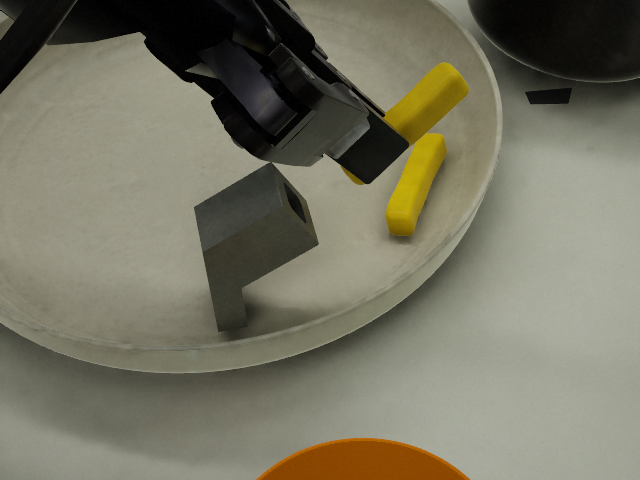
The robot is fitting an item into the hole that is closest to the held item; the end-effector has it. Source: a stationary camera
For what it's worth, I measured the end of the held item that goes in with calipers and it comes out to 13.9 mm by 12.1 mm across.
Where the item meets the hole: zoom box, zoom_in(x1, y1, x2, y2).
zoom_in(220, 20, 490, 290)
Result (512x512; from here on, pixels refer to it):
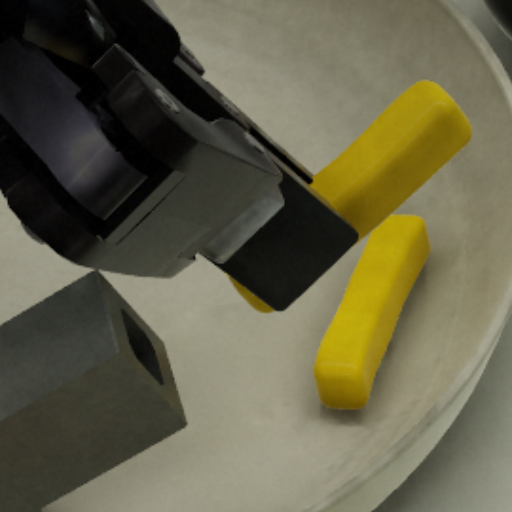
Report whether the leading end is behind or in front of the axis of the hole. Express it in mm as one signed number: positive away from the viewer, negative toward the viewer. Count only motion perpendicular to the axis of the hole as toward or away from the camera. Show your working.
Leading end at (238, 291), hole at (142, 347)
Gap along the axis ≈ 21.9 mm
Pushed straight in, it lands at (141, 347)
Its miss has a component of 0.8 px toward the viewer
Scale that way ≈ 1.24 px/mm
Offset = 0.8 / 1.24 = 0.6 mm
Answer: -0.6
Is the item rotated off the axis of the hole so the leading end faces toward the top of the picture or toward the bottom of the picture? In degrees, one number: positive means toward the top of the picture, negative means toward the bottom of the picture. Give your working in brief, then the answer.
Leading end at (238, 291)
50 mm back along its center line: (438, 116)
If it were straight, that would be at (467, 158)
The difference has a component of 51.7 px toward the top of the picture
At about 5.38 px/mm, that's 51.7 / 5.38 = 9.6 mm
Its back end leans asin(9.6 / 50) = 11° that way, so its leading end points toward the bottom of the picture
Answer: -11
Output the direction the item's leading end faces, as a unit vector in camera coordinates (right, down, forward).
[-0.74, 0.64, 0.17]
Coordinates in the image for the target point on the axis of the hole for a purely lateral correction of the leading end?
(238, 291)
